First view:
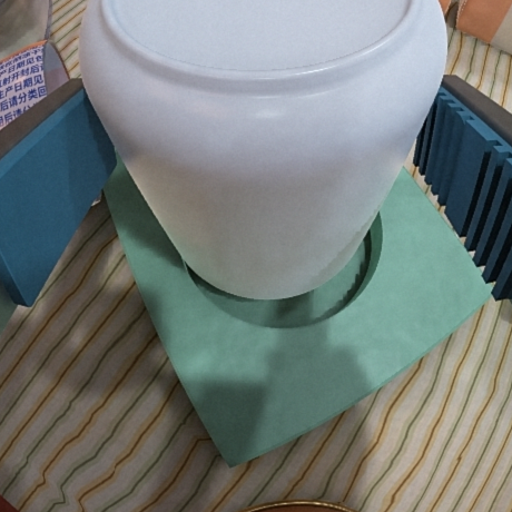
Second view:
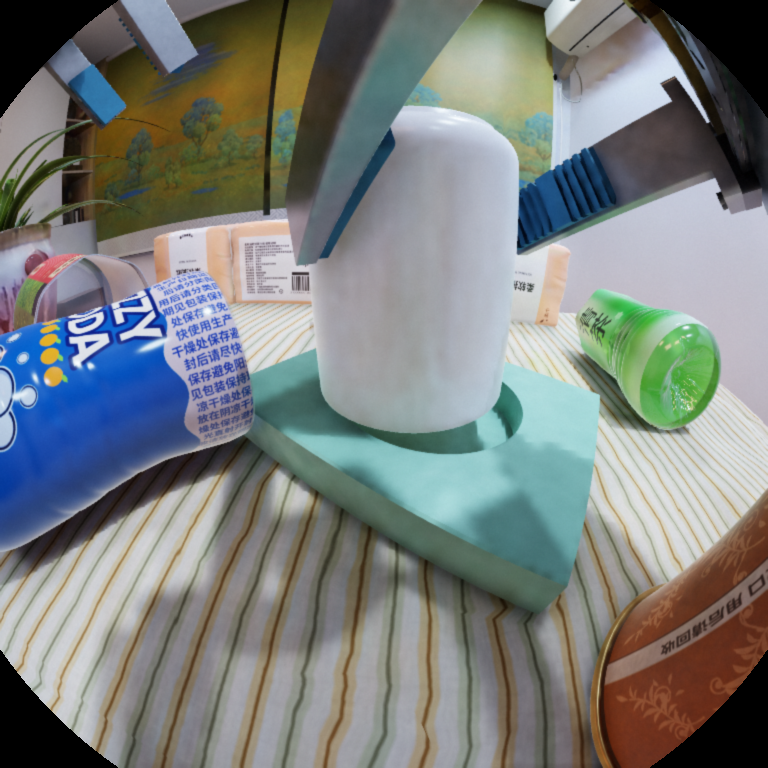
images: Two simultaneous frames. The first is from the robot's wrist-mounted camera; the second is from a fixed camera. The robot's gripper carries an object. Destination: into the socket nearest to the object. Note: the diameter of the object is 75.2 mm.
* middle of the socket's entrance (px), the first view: [282, 224]
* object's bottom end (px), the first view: [267, 200]
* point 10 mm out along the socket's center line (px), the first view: [285, 214]
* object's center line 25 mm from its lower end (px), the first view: [266, 167]
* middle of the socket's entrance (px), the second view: [431, 392]
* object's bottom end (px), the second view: [410, 378]
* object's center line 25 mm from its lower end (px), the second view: [411, 321]
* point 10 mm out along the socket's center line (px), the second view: [435, 371]
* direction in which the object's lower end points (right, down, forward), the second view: [0.02, 0.87, 0.50]
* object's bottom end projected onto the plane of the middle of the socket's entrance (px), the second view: [410, 386]
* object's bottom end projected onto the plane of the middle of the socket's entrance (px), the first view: [266, 204]
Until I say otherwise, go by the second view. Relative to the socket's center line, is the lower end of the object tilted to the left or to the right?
right
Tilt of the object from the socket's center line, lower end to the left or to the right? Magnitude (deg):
right, 4°
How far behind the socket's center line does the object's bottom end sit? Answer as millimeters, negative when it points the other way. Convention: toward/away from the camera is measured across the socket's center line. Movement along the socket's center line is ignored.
3.4
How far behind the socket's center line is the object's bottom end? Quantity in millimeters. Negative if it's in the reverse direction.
3.4
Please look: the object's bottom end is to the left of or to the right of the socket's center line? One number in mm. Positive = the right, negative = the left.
-9.5
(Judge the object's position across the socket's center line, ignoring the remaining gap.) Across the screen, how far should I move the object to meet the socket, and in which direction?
9.5 mm to the right
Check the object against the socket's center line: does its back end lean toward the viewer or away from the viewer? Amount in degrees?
toward, 2°
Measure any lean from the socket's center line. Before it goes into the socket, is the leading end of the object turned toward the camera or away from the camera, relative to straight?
away
